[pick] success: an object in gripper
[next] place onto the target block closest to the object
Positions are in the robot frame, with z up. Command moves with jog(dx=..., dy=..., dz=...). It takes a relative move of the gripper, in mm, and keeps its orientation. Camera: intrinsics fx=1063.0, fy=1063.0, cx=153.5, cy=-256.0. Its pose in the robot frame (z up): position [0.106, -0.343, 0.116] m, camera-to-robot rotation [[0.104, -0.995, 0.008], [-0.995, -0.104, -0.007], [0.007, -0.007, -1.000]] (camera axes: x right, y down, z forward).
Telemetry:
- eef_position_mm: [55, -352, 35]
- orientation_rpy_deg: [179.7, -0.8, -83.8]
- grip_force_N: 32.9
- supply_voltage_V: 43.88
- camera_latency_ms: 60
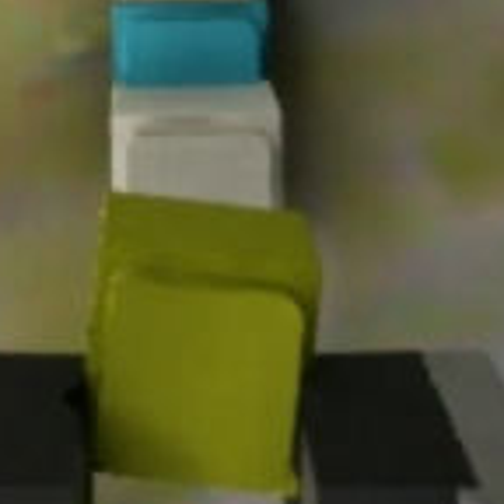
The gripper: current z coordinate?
35 mm
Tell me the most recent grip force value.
32.9 N
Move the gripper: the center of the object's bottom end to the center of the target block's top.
jog(dx=-2, dy=-1, dz=-13)
